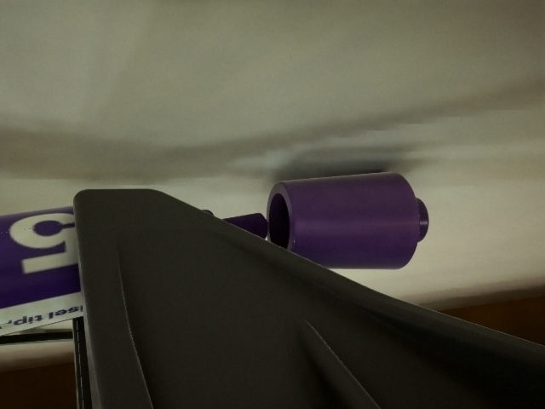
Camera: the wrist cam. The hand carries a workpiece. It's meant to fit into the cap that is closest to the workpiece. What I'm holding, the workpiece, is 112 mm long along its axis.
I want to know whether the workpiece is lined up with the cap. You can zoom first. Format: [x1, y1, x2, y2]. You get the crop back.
[210, 170, 320, 280]
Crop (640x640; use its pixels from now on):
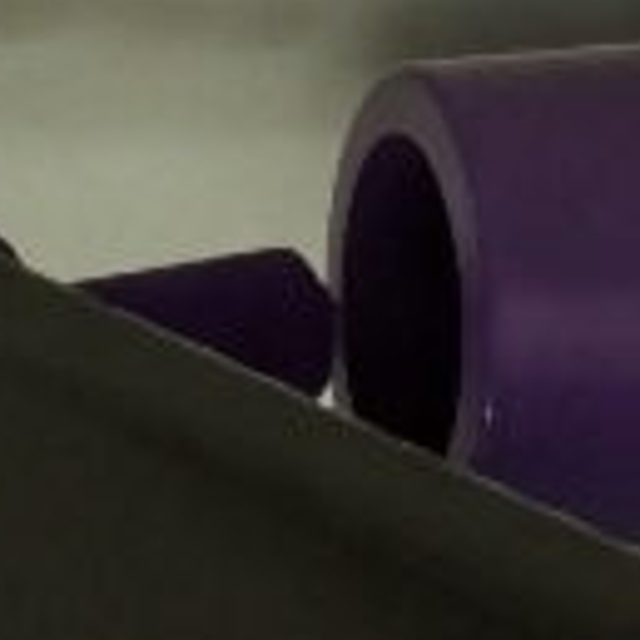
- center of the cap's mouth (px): (398, 317)

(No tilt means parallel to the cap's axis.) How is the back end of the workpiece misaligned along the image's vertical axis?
Tilted down

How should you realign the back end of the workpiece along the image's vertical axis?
Tilt it up
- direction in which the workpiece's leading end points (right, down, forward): [0.84, -0.14, 0.52]
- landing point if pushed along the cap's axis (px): (366, 315)
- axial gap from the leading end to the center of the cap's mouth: 0.0006 m

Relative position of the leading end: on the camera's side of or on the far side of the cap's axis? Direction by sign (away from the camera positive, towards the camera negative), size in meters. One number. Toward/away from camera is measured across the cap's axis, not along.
0.0030

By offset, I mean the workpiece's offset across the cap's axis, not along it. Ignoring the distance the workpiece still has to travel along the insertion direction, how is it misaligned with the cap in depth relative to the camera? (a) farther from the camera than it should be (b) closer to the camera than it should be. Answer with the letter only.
a

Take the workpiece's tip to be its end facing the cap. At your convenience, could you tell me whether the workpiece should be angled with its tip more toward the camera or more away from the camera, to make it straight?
Toward

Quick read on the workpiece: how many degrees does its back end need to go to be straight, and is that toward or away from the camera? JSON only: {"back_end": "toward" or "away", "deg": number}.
{"back_end": "away", "deg": 12.6}
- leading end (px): (346, 316)
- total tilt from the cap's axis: 14.5°
